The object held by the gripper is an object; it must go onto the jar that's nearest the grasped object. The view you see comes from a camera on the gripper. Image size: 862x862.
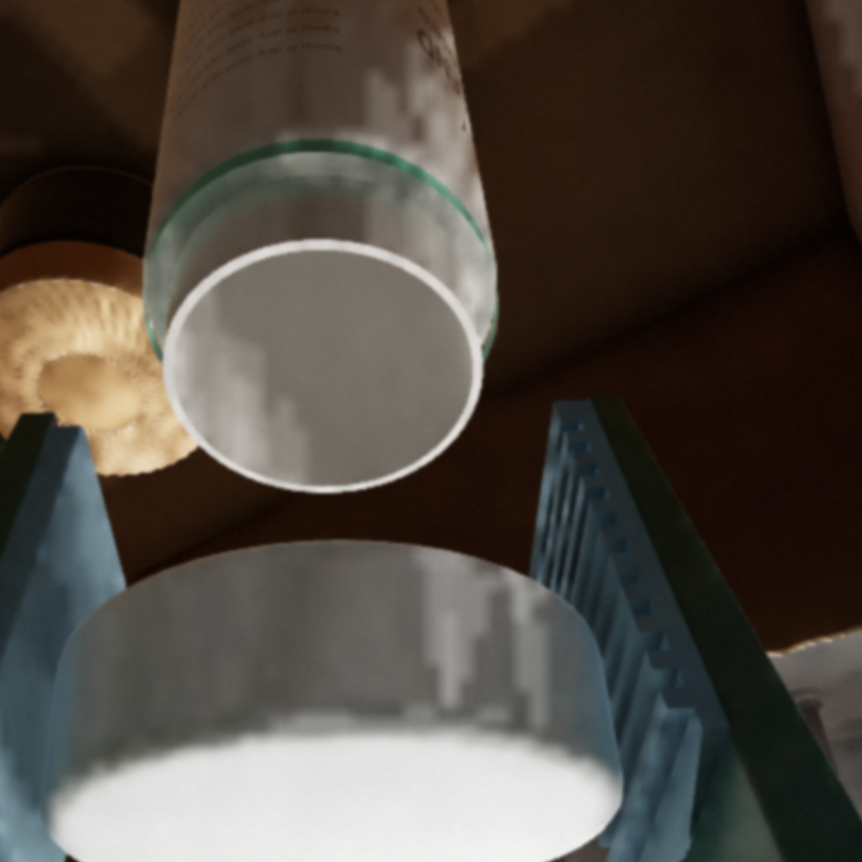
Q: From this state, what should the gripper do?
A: Tilt the object's tail end 5° to the near side, pivoting on its leading end. Move the object 0.90 cm to the far side. Then slide it straight on.

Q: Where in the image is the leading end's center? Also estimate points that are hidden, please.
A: (334, 682)

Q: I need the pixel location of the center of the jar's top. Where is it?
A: (325, 384)

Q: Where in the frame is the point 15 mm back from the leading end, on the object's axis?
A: (338, 832)

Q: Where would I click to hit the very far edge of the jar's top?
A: (327, 493)

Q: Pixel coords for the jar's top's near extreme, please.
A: (321, 238)

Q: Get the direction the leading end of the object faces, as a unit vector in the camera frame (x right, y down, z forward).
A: [-0.05, -0.89, 0.46]

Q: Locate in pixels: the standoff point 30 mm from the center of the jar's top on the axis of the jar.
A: (329, 559)

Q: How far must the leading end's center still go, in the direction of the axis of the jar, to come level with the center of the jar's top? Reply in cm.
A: 5.20 cm

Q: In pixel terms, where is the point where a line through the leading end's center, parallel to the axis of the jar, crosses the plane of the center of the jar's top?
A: (325, 329)
